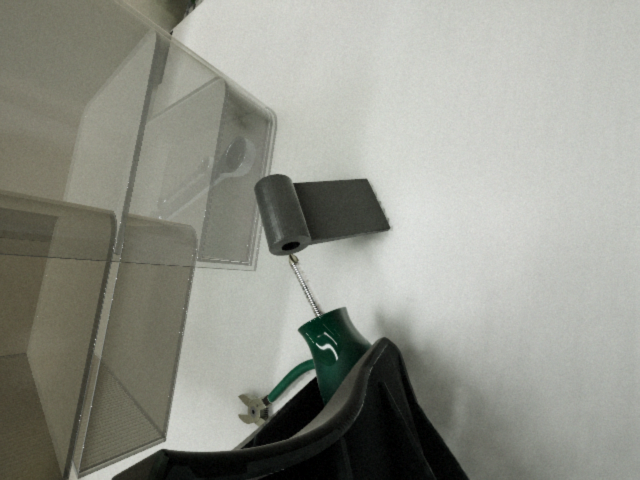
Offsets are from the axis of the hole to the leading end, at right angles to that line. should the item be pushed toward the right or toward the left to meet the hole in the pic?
toward the right

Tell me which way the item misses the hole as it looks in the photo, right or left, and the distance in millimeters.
Left, 2 millimeters

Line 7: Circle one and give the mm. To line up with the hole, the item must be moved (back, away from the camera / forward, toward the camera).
Forward, toward the camera, 6 mm

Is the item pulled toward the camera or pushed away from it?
pushed

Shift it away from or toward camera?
Toward

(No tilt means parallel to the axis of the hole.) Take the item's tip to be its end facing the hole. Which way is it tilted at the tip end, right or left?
left

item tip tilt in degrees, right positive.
-9
